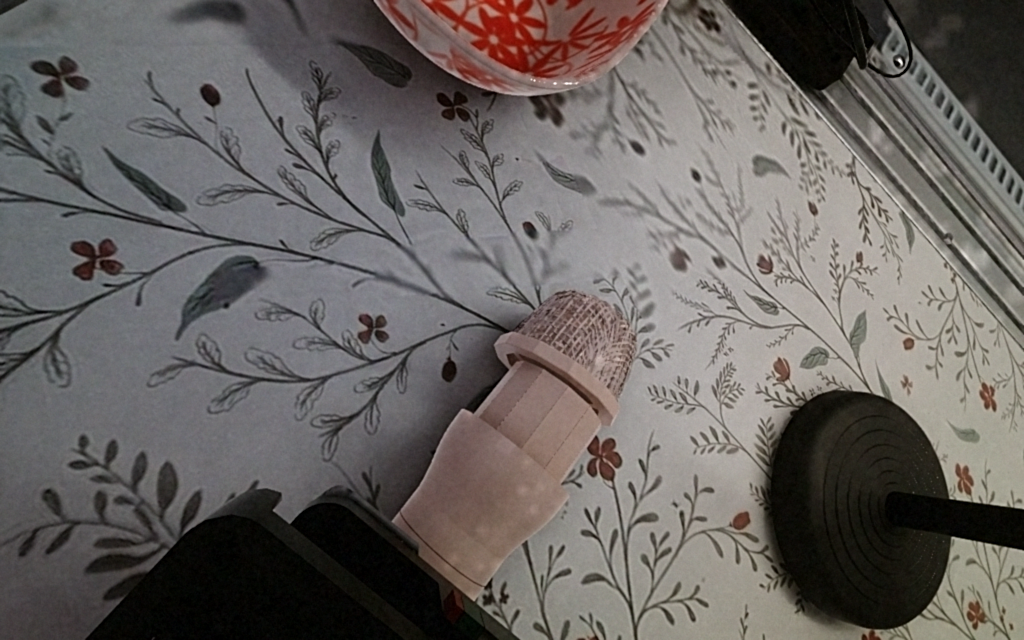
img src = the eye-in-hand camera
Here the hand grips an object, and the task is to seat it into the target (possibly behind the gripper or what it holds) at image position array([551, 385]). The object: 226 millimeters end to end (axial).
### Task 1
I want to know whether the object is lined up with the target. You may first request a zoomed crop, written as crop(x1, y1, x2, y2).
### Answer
crop(340, 320, 660, 640)
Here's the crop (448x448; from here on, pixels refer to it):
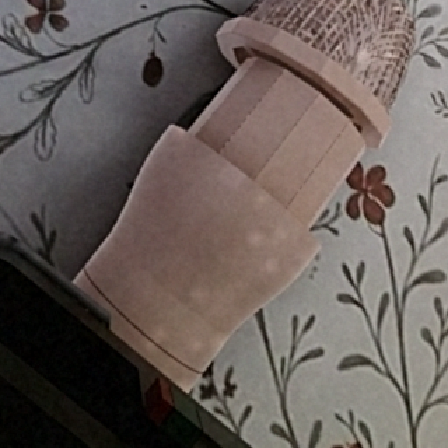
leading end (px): [304, 104]
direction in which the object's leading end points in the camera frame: [0.62, -0.73, 0.29]
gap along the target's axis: 2.6 mm
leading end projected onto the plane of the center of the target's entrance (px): [310, 96]
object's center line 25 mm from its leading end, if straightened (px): [248, 190]
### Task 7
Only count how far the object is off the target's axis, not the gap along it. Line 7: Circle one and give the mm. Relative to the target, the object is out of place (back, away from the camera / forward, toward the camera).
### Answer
Forward, toward the camera, 5.0 mm
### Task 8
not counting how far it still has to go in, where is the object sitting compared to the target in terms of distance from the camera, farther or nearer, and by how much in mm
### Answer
nearer, 5.0 mm
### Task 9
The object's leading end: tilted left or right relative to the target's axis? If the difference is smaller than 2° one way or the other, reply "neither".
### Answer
right
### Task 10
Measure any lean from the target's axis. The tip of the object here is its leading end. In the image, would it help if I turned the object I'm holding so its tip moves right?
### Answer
No
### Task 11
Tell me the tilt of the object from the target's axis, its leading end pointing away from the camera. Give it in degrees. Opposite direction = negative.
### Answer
0
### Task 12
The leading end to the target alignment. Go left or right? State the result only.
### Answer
left
